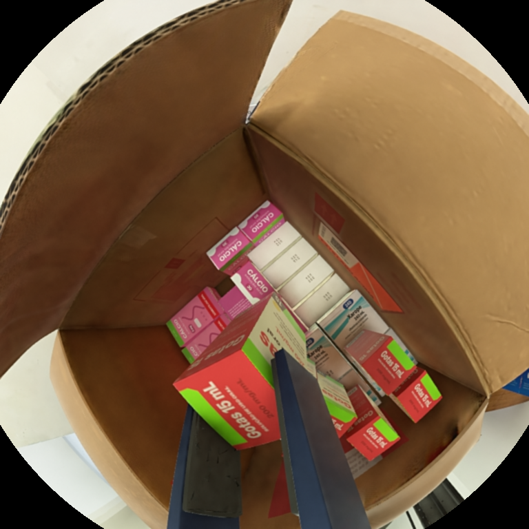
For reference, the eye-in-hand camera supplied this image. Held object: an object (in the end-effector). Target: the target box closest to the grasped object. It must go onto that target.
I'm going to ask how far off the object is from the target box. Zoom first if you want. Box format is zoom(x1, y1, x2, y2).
zoom(160, 250, 370, 460)
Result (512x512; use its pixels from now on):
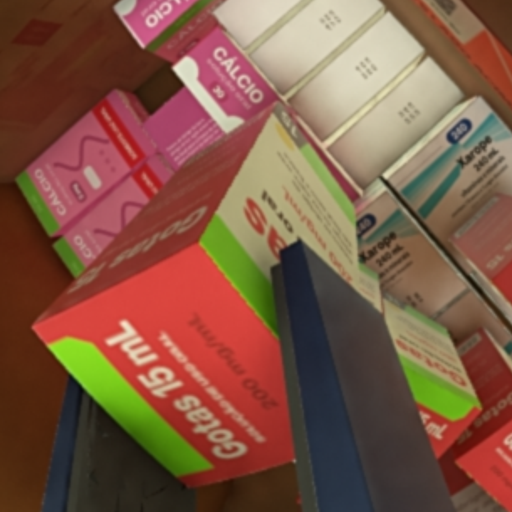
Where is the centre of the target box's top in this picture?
[300, 176]
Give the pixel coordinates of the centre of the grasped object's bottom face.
[270, 184]
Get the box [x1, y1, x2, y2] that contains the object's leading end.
[187, 98, 355, 260]
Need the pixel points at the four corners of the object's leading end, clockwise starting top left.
[187, 158], [278, 98], [355, 207], [262, 260]
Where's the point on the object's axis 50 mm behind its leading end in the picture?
[239, 269]
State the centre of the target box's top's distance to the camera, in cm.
26.7 cm
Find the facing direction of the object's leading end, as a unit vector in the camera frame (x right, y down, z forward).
[0.15, -0.07, 0.99]
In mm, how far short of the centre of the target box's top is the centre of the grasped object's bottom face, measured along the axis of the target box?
Unclear when looking along the axis: probably 97 to 124 mm. A look from the side would settle it.
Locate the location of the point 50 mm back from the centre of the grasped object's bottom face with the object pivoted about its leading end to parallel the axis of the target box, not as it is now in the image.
[226, 199]
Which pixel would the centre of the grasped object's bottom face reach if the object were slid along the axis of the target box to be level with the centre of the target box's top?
[310, 170]
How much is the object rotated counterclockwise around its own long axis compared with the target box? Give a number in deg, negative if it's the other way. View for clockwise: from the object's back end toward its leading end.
-7.0
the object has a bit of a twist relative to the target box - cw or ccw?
cw
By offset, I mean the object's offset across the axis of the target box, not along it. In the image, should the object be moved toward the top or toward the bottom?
Bottom
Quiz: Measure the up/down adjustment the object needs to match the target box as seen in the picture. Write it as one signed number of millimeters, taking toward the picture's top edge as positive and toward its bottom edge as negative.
-3.0 mm
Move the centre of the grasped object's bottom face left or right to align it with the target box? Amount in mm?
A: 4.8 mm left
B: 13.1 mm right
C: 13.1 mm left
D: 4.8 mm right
A
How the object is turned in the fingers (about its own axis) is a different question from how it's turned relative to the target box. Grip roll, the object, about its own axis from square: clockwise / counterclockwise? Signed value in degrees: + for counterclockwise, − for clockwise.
0.4
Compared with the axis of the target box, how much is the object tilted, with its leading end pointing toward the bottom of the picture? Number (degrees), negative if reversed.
-17.1
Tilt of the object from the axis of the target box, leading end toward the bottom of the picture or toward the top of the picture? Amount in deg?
up, 17.1°
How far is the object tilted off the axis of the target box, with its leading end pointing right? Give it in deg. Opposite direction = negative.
-2.5
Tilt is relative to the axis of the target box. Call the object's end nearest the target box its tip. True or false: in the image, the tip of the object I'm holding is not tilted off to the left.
False
